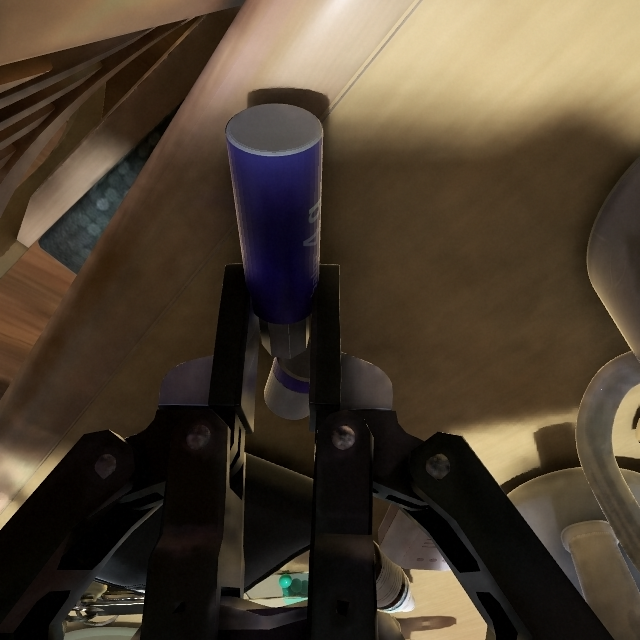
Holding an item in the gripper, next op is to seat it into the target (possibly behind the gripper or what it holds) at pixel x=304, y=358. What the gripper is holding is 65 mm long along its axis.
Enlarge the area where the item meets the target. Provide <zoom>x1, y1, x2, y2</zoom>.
<zoom>140, 190, 400, 450</zoom>
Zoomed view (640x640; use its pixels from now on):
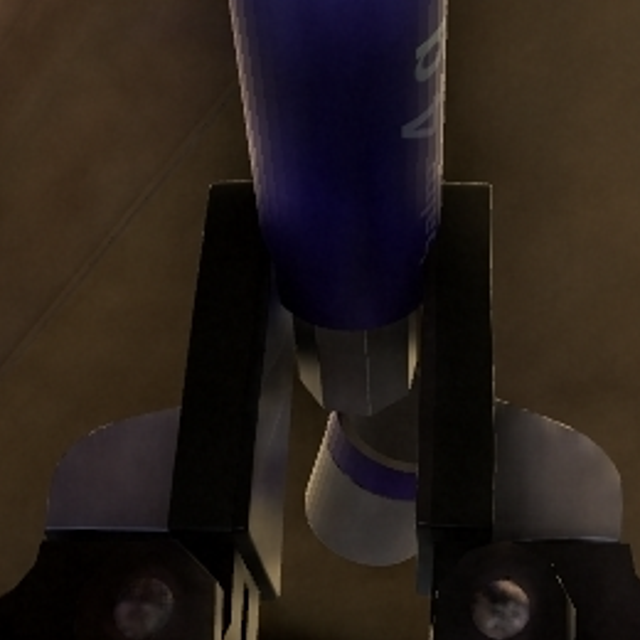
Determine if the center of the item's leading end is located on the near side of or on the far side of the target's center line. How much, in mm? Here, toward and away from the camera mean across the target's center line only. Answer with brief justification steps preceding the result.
Leading end at [358, 368], target at [405, 415]
Gap along the axis ≈ 10.1 mm
Pushed straight in, it lands at [339, 425]
Its miss has a component of 31.4 px to the near side
Scale that way ≈ 5.95 px/mm
Offset = 31.4 / 5.95 = 5.3 mm
Final answer: 5.3 mm to the near side
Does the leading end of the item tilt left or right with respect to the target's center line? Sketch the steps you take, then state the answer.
Leading end at [358, 368]
30 mm back along its center line: [349, 181]
If it were straight, that would be at [428, 164]
The difference has a component of 65.9 px left
At about 10.23 px/mm, that's 65.9 / 10.23 = 6.4 mm
Its back end leans asin(6.4 / 30) = 12° that way, so its leading end points right
Final answer: right
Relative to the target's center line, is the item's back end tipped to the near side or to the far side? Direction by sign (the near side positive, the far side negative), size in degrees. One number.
+11
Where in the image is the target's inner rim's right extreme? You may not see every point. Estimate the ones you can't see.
[463, 437]
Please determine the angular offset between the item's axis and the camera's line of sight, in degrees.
37
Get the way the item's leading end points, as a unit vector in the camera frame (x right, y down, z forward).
[-0.03, 0.63, 0.77]
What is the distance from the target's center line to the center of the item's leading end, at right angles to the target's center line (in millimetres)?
9.0
